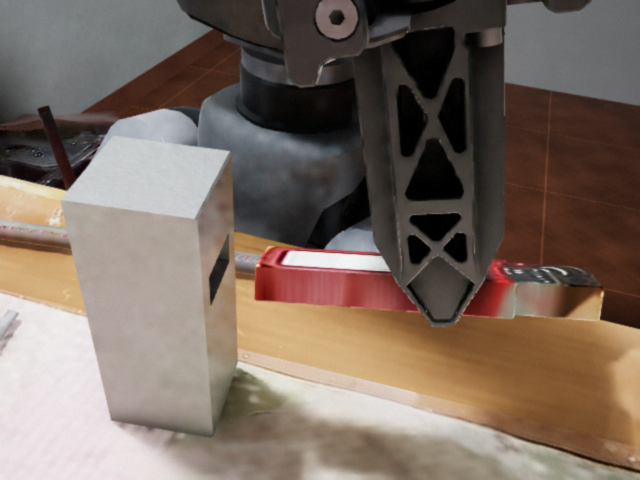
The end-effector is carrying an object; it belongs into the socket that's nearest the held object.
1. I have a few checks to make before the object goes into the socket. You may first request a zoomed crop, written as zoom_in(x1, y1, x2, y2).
zoom_in(190, 160, 450, 420)
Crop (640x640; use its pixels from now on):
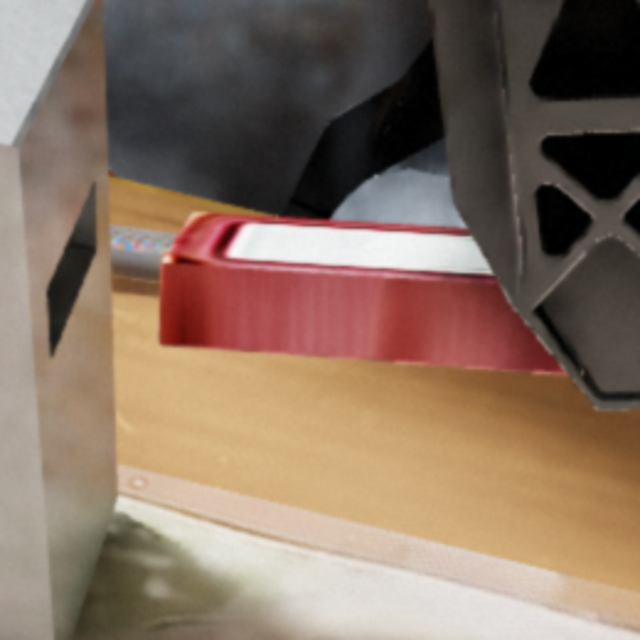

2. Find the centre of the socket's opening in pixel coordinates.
(73, 268)

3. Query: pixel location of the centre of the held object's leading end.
(169, 275)

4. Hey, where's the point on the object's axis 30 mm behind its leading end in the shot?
(438, 293)

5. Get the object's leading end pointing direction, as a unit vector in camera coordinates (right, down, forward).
[-0.99, -0.06, 0.14]

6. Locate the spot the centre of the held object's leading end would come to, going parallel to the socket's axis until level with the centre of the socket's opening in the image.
(74, 261)

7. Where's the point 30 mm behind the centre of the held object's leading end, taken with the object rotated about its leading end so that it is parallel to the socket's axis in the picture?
(436, 315)

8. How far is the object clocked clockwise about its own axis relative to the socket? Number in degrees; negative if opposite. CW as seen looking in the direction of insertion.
23

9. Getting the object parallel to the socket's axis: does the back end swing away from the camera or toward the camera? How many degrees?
away, 4°

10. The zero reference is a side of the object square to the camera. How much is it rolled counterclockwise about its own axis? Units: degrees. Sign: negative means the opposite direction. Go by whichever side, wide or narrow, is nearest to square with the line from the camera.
19

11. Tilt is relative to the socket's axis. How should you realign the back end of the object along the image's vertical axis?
Tilt it down

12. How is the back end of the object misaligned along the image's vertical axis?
Tilted up

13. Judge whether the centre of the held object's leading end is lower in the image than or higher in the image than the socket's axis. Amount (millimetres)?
higher, 0.7 mm

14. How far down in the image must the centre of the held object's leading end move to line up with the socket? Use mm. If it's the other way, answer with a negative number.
0.7

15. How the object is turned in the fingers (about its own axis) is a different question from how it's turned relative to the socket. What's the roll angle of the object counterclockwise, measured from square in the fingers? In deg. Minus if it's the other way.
-15
